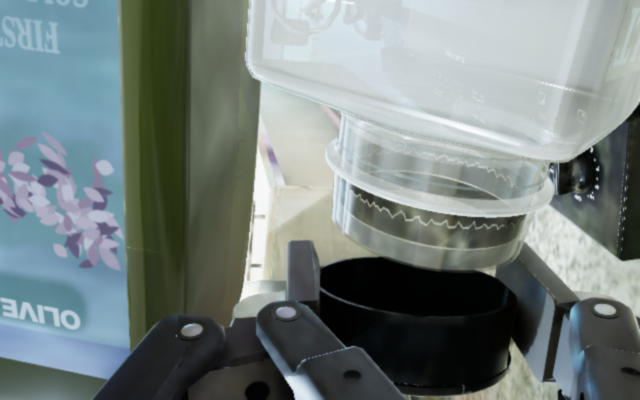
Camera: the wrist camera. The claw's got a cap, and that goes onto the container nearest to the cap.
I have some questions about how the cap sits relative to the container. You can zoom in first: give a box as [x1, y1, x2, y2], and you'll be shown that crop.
[280, 50, 630, 400]
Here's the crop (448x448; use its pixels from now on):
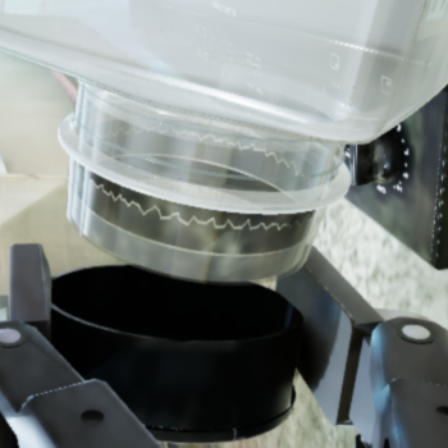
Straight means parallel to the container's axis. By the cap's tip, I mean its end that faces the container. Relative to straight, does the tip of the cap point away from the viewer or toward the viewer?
away
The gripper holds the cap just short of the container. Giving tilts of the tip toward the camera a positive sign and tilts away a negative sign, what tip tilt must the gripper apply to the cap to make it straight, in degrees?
+12°
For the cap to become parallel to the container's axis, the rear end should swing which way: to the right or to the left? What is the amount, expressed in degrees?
Left, 6°
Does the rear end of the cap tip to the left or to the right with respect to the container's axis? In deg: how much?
Right, 6°
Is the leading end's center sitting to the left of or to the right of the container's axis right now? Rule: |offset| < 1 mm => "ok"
ok
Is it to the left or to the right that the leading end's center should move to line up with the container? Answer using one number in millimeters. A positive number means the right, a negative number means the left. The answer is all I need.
+0.6
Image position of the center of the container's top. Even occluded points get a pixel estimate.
(184,225)
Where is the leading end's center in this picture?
(168,297)
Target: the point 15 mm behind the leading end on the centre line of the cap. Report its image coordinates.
(162,365)
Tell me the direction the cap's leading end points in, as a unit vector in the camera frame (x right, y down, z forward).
[0.05, -0.99, -0.16]
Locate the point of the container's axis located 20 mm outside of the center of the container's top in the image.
(168,309)
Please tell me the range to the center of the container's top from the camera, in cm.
15.6 cm
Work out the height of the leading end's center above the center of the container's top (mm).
16.7 mm
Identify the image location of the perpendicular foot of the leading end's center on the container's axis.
(171,296)
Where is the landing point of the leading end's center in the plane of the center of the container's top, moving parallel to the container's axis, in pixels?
(181,225)
